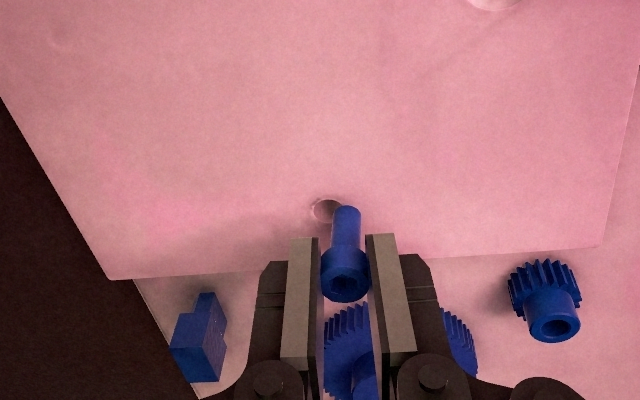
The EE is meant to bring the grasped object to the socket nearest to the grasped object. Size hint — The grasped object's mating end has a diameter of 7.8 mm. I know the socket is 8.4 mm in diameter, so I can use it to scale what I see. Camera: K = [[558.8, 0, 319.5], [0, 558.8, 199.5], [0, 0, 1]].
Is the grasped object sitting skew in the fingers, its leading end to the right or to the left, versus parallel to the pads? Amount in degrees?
4° right
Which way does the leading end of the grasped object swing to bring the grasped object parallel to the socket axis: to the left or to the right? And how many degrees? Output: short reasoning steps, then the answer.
Leading end at [347, 215]
20 mm back along its center line: [344, 266]
If it were straight, that would be at [344, 269]
The difference has a component of 0.7 px to the left
At about 4.08 px/mm, that's 0.7 / 4.08 = 0.2 mm
Its tail end leans asin(0.2 / 20) = 1° that way, so its leading end points to the right
Final answer: 1° left
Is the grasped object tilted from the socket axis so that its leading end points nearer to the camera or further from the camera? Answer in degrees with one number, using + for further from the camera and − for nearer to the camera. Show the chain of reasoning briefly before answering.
If it were straight, the grasped object would be seen about 41° from end-on
It's seen about 38° from end-on
Its tail end leans 41 - 38 = 3° nearer to the camera, so its leading end points further from the camera
Final answer: 3
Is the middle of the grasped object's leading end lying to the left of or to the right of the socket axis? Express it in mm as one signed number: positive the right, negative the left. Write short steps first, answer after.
Leading end at [347, 215], socket at [329, 211]
Gap along the axis ≈ 1.4 mm
Pushed straight in, it lands at [347, 212]
Its miss has a component of 18.3 px to the right
Scale that way ≈ 3.63 px/mm
Offset = 18.3 / 3.63 = 5.0 mm
Final answer: 5.0
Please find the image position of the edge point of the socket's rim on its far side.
[328, 223]
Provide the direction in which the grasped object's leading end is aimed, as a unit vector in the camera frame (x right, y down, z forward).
[0.07, -0.60, 0.80]
